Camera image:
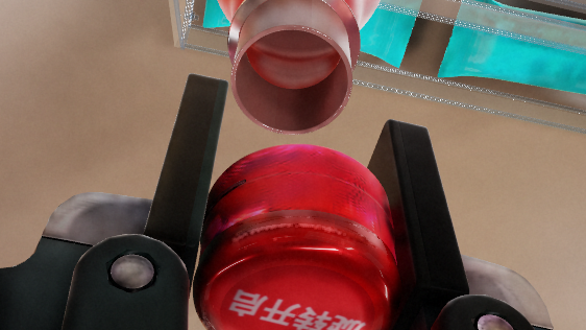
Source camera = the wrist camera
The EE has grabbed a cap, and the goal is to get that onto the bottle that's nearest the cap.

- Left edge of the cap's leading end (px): (205, 211)
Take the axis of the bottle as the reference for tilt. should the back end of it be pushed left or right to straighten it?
left
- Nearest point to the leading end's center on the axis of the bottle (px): (284, 184)
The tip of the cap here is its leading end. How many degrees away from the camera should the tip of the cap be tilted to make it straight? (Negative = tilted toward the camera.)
5.0°
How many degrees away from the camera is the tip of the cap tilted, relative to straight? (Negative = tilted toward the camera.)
-5.0°
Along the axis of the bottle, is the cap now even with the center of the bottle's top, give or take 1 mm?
No
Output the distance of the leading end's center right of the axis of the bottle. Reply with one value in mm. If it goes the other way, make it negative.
2.1
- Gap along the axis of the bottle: 33.1 mm
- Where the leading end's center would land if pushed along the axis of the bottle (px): (300, 109)
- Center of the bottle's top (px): (291, 83)
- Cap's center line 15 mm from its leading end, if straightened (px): (294, 284)
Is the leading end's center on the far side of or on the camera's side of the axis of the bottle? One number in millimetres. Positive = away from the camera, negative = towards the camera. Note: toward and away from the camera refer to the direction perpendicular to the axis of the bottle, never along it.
5.6
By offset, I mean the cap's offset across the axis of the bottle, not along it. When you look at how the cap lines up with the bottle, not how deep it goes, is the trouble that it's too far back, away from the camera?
Yes
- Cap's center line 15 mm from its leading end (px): (297, 291)
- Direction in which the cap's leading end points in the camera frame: [0.03, -0.63, 0.78]
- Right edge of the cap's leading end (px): (388, 217)
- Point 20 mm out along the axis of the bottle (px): (287, 137)
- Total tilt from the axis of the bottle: 5.2 degrees
